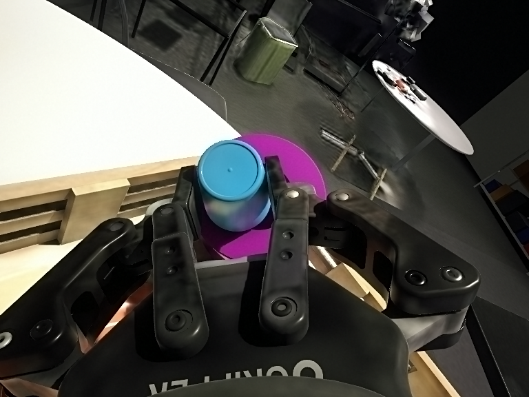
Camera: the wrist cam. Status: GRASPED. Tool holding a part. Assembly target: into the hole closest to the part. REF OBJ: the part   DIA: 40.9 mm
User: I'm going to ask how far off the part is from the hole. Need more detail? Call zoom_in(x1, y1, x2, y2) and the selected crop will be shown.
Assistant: zoom_in(140, 110, 340, 310)
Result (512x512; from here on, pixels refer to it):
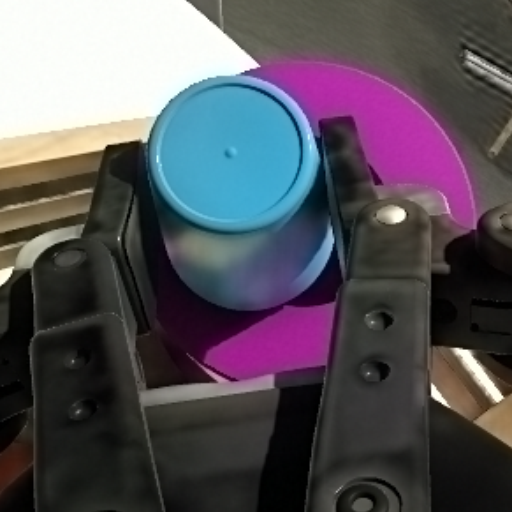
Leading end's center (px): (249, 226)
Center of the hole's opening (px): (303, 218)
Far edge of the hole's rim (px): (294, 136)
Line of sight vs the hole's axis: 16 deg
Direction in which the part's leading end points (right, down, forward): [-0.01, 0.25, 0.97]
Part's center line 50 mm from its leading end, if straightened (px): (234, 151)
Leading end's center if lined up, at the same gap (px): (303, 215)
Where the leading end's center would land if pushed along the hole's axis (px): (250, 229)
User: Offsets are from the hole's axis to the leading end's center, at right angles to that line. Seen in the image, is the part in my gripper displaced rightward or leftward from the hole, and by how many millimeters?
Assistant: Leftward, 13.1 mm
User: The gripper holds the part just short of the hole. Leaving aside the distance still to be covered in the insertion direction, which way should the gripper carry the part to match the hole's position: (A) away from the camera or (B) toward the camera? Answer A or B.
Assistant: A
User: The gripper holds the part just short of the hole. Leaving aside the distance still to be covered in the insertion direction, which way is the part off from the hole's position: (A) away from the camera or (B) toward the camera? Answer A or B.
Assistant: B
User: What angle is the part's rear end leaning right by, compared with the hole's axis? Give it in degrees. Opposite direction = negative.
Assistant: -1
